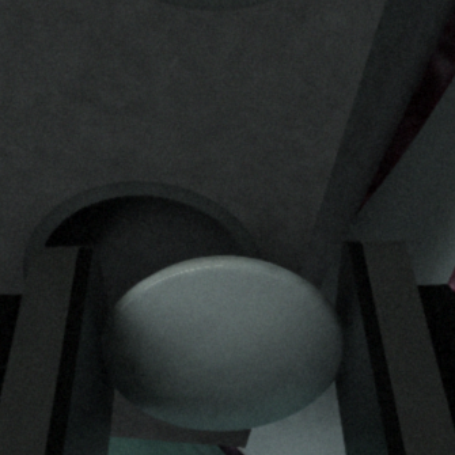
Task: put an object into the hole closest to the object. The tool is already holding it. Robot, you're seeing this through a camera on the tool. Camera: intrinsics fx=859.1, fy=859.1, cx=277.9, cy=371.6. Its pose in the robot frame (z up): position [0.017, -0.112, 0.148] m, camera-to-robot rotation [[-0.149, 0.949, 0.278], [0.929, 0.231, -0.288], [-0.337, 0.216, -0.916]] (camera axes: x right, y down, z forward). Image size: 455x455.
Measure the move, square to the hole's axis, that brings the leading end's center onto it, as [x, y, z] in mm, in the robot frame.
[9.8, -10.7, -0.4]
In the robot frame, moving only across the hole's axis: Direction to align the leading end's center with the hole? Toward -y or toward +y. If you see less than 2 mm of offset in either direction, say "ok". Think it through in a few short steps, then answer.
Move to the right ≈ -10.5 mm, along [-0.11, 0.89, -0.44]
Move further from the camera ≈ 10.1 mm, along [0.86, -0.14, -0.49]
y: -10.5 × 0.89 + 10.1 × -0.14 = -10.8 mm
Final answer: -y
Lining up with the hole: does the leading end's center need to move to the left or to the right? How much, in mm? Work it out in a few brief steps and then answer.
Leading end at [223, 312], hole at [145, 281]
Gap along the axis ≈ 17.0 mm
Pushed straight in, it lands at [220, 228]
Its miss has a component of 73.7 px to the right
Scale that way ≈ 7.04 px/mm
Offset = 73.7 / 7.04 = 10.5 mm
Final answer: 10.5 mm left
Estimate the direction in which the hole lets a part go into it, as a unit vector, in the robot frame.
[-0.50, -0.43, -0.75]
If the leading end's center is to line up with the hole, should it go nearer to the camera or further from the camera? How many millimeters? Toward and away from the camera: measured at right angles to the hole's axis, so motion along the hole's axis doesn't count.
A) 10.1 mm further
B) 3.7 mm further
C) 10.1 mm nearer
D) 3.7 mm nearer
A
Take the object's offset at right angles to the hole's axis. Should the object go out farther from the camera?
Yes
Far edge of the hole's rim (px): [147, 353]
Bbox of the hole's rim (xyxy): [39, 195, 249, 352]
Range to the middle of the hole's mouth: 12.8 cm
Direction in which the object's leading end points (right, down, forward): [-0.06, -0.75, 0.66]
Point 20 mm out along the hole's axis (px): [140, 382]
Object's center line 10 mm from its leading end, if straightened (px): [225, 370]
